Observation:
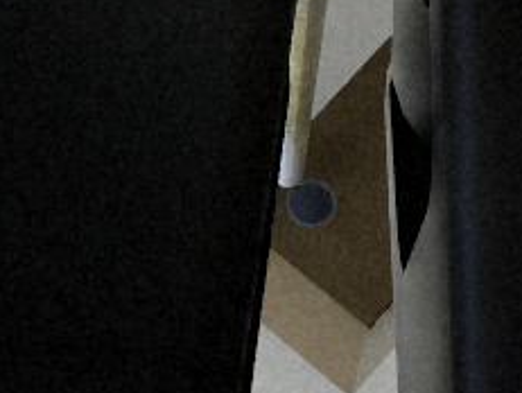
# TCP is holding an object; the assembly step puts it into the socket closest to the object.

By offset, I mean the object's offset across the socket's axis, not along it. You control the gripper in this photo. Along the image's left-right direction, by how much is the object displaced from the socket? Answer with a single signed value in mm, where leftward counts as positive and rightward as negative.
+3.8 mm
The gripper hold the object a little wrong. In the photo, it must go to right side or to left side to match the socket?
Right side
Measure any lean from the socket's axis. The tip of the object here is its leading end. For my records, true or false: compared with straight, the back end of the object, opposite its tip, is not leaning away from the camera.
True
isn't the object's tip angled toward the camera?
no
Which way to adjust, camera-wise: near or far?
Near.
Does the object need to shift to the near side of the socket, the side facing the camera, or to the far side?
near
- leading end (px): x=288, y=173
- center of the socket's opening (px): x=311, y=203
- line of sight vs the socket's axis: 21°
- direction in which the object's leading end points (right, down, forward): [0.00, 0.27, 0.96]
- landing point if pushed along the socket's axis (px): x=287, y=178
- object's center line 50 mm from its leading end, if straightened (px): x=302, y=21
